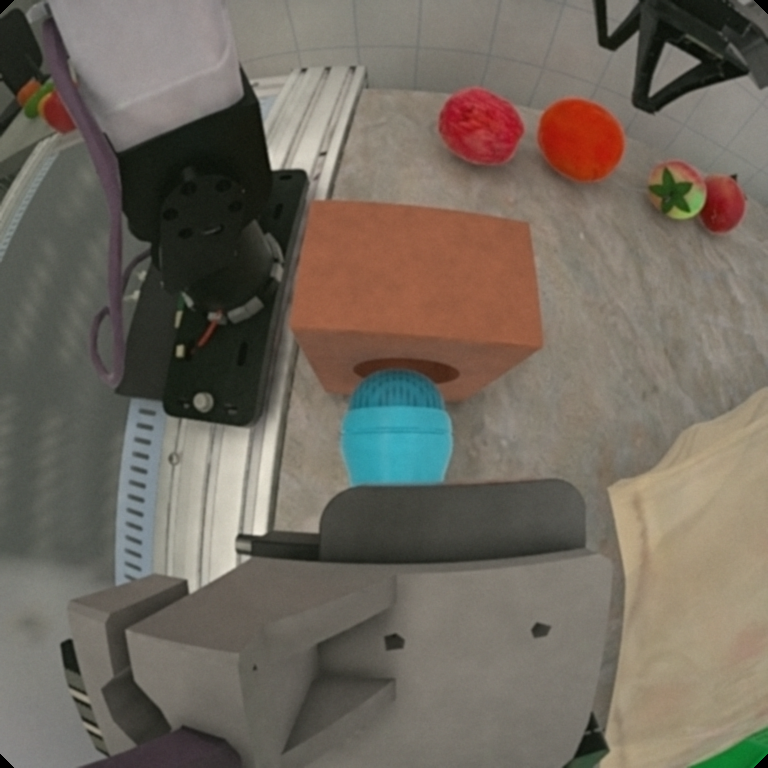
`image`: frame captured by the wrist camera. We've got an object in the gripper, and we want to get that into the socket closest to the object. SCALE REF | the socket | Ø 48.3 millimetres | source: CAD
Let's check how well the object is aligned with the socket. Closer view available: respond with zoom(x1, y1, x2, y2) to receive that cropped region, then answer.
zoom(280, 240, 530, 490)
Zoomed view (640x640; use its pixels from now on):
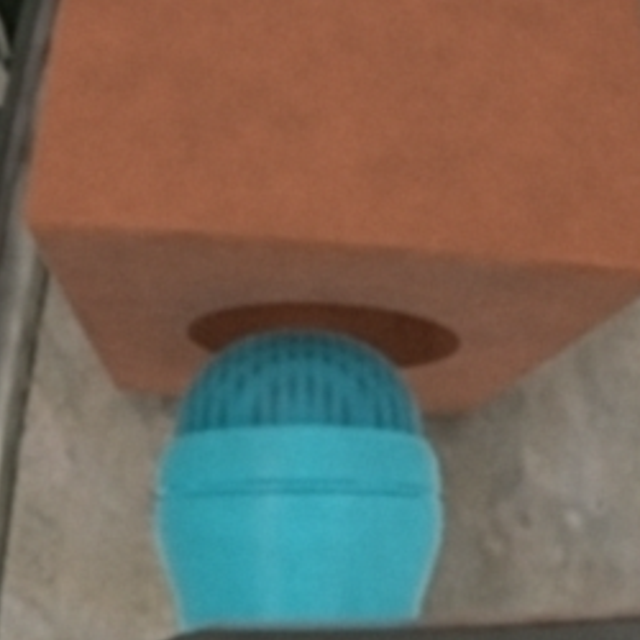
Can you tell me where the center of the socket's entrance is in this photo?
(323, 341)
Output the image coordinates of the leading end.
(298, 336)
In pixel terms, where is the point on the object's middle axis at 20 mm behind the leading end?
(298, 452)
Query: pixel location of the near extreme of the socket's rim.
(327, 302)
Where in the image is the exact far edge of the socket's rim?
(320, 371)
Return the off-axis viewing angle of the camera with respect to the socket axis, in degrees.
76
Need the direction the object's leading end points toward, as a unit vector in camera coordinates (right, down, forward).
[0.00, -0.98, 0.22]
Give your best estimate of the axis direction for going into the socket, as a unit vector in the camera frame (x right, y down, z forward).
[0.06, -0.97, 0.22]
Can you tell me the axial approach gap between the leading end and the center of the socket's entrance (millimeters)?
0.3
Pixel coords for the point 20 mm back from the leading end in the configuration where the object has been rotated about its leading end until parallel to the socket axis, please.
(291, 452)
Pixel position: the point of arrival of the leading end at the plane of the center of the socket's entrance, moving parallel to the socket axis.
(298, 334)
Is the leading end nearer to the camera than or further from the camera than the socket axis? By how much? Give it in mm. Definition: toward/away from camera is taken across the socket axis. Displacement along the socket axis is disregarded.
4.2 mm nearer
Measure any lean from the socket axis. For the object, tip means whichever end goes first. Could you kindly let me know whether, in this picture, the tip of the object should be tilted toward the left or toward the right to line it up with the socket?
The tip should be tilted toward the right.
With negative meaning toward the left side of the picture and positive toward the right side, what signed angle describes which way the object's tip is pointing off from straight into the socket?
-3°
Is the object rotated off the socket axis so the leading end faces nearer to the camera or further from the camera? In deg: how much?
0°
